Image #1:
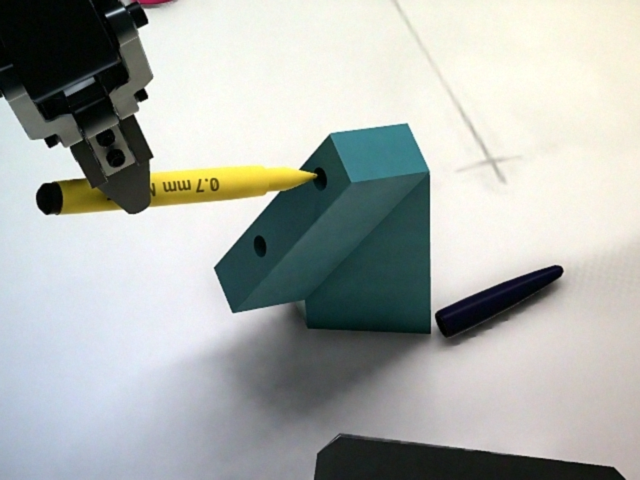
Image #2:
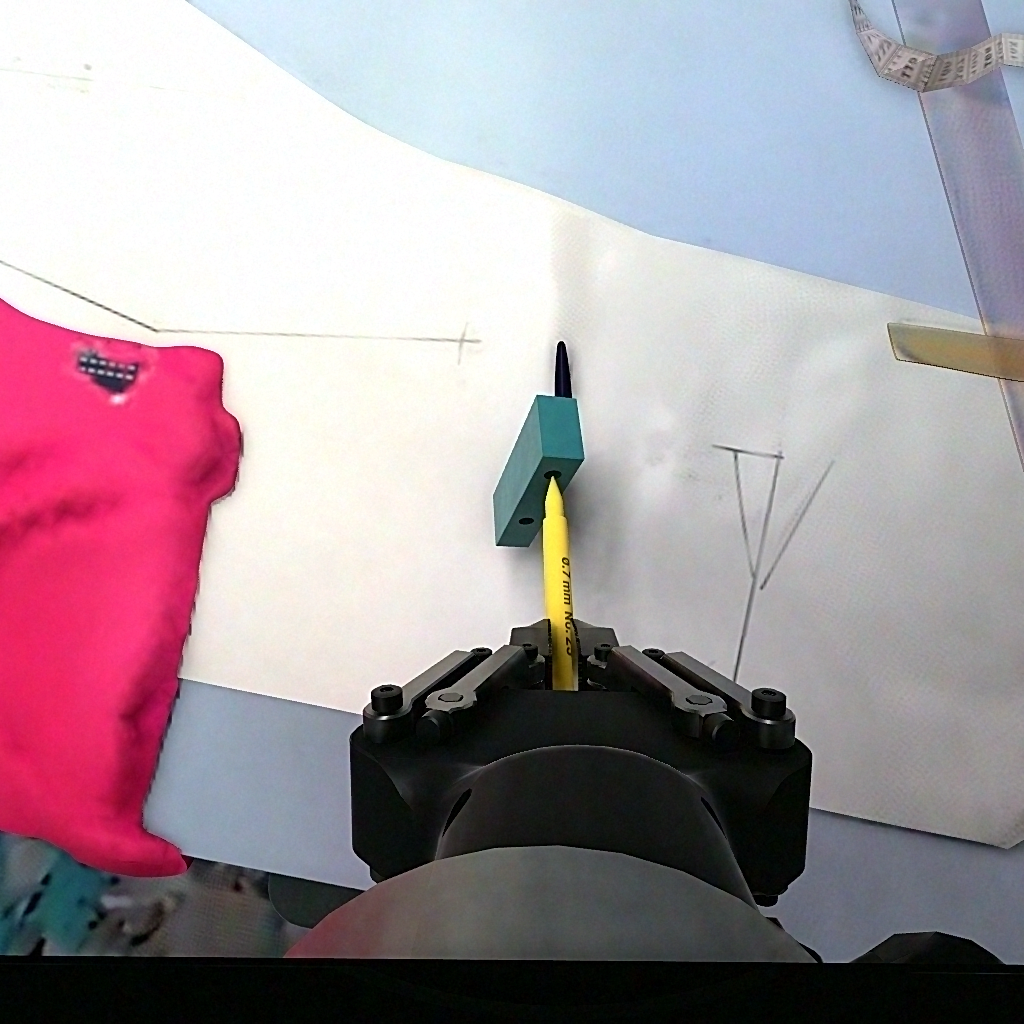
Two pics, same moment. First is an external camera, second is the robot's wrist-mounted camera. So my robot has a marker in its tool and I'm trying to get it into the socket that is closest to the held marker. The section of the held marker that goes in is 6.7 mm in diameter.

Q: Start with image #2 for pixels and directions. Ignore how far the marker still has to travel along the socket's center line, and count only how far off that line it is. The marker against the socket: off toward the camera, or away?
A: toward the camera

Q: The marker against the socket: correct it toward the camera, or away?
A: away

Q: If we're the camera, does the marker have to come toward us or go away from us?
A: away from us

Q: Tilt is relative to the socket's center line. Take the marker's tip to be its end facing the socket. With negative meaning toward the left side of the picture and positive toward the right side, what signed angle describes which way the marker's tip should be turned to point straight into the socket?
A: -3°
